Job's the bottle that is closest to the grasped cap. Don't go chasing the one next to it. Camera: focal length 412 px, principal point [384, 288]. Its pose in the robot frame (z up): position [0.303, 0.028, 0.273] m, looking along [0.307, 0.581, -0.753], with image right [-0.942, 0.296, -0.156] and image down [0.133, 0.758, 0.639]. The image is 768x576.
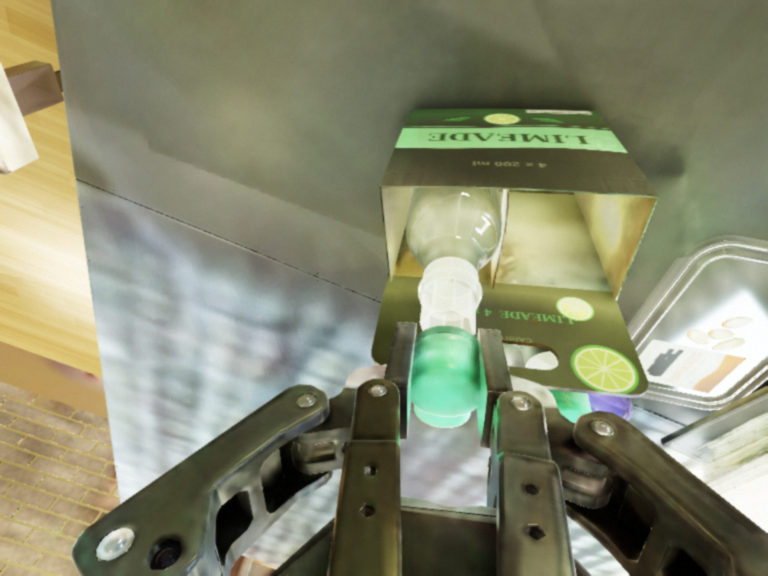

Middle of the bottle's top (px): [447, 328]
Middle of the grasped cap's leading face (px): [446, 349]
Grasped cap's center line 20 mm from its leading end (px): [444, 394]
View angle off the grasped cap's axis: 47°
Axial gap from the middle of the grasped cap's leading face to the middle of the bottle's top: 5.9 mm
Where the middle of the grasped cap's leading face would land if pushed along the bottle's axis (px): [446, 338]
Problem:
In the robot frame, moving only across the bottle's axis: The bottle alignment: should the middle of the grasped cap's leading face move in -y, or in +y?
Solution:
-y
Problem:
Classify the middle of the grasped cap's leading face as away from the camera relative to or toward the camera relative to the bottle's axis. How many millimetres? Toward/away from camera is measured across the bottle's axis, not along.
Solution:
Away, 5.5 mm
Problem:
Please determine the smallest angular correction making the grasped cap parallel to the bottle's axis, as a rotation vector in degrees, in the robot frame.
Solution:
[-1, 1, 0]
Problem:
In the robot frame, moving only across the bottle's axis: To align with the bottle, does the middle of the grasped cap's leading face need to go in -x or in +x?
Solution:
-x
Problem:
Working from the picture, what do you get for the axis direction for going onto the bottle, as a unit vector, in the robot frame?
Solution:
[0.00, 0.00, -1.00]
